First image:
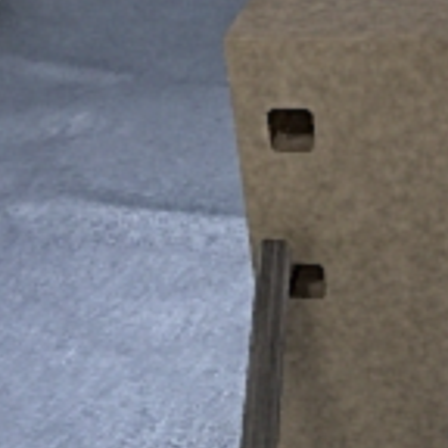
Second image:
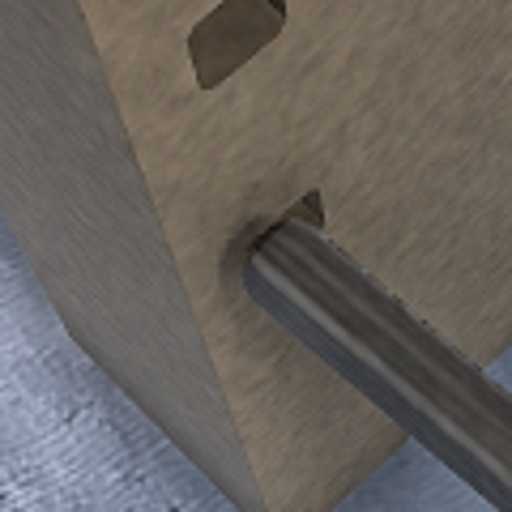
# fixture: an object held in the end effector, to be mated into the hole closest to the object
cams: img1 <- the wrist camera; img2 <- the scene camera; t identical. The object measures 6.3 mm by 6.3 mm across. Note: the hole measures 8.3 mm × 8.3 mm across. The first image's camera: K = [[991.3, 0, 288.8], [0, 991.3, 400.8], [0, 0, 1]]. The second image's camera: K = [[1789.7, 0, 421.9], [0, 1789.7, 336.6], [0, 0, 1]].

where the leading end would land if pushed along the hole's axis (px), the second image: [233, 217]
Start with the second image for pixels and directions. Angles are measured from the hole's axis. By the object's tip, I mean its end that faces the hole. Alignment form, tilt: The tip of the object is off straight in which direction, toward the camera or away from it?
The tip is off straight by 17° toward the camera.
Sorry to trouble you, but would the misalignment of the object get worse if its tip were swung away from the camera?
No
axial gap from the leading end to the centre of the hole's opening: 0.0031 m
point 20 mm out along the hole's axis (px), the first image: [284, 341]
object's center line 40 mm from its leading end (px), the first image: [261, 422]
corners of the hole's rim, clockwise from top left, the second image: [244, 246], [318, 182], [326, 227], [256, 288]
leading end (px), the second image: [259, 241]
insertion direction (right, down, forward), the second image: [-0.69, -0.65, 0.31]
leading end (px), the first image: [275, 246]
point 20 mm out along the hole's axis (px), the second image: [450, 391]
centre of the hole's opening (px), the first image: [304, 281]
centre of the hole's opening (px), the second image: [286, 236]
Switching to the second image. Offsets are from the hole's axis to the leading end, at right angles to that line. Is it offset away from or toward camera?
Toward
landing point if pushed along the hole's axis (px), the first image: [278, 237]
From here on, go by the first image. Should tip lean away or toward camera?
away
